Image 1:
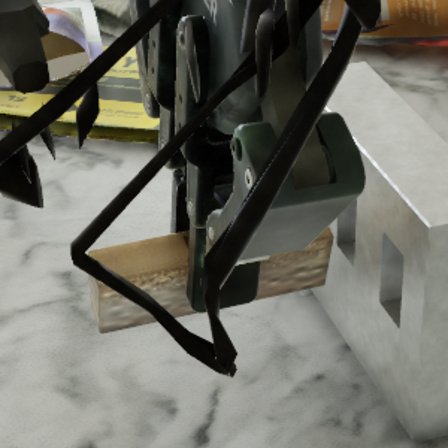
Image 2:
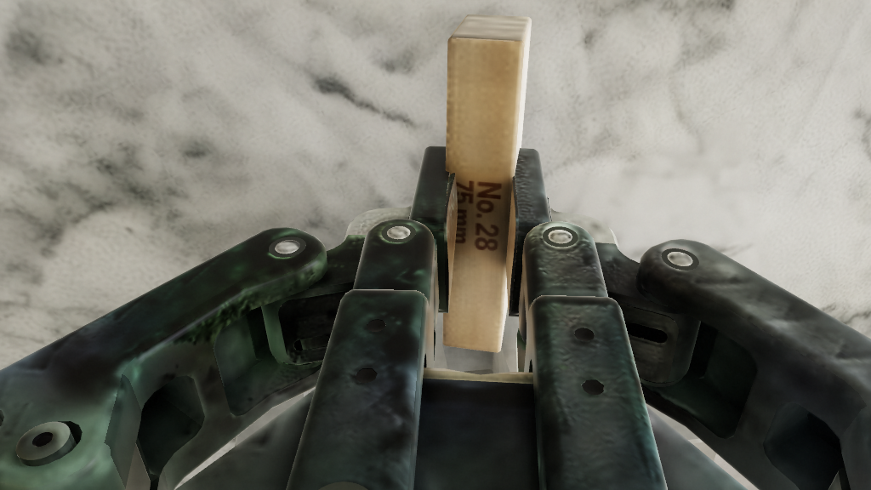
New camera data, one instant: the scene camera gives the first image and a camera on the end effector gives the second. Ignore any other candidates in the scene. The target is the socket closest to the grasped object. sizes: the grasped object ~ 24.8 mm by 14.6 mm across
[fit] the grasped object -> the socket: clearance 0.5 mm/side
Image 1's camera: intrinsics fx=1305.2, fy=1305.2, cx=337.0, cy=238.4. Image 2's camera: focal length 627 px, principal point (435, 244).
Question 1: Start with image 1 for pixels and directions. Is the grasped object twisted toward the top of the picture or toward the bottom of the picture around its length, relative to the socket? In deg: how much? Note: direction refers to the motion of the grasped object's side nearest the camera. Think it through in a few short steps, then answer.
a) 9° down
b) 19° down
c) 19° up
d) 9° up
Across its leading end, its midline runs from (314, 228) to (330, 262)
Matched to the socket, that would run from (314, 234) to (330, 256)
So it's rolled about 19° toward the bottom of the picture
=> b
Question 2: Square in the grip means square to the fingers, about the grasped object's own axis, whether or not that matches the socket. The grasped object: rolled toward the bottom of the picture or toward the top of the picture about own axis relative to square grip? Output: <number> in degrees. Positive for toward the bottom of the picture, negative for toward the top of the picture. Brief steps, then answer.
Across its leading end, its midline runs from (314, 228) to (330, 262)
Square in the fingers, that would run from (314, 230) to (330, 260)
So it's rolled about 7° toward the bottom of the picture
=> 7
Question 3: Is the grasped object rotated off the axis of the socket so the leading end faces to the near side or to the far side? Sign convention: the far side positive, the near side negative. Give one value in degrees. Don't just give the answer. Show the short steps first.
If it were straight, the grasped object would be seen about 72° from end-on
It's seen about 72° from end-on
Its back end leans 72 - 72 = 0°
=> 0
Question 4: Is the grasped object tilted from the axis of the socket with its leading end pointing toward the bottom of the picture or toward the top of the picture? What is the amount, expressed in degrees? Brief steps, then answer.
Leading end at (322, 245)
50 mm back along its center line: (172, 276)
If it were straight, that would be at (172, 272)
The difference has a component of 3.9 px toward the bottom of the picture
At about 3.22 px/mm, that's 3.9 / 3.22 = 1.2 mm
Its back end leans asin(1.2 / 50) = 1° that way, so its leading end points toward the top of the picture
=> 1° up
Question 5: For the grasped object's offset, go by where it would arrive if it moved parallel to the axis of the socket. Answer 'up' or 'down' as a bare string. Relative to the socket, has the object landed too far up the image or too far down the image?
down
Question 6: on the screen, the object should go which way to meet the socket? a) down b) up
b
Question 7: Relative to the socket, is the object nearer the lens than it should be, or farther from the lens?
Farther
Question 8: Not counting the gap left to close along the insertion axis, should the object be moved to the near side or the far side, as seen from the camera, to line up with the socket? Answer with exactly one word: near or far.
near
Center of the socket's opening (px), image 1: (346, 221)
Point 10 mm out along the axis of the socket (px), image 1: (317, 227)
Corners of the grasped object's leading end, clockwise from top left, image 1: (319, 203), (335, 237), (325, 286), (310, 253)
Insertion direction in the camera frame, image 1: [0.93, -0.17, 0.33]
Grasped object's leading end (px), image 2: (477, 320)
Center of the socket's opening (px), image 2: (476, 363)
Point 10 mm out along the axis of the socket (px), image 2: (478, 333)
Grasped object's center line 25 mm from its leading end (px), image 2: (481, 238)
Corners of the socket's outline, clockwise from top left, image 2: (440, 333), (495, 329), (518, 397), (455, 402)
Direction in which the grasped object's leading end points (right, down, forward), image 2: [-0.01, 0.86, 0.50]
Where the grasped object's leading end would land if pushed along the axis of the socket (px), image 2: (475, 342)
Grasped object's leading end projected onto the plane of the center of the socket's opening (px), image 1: (344, 241)
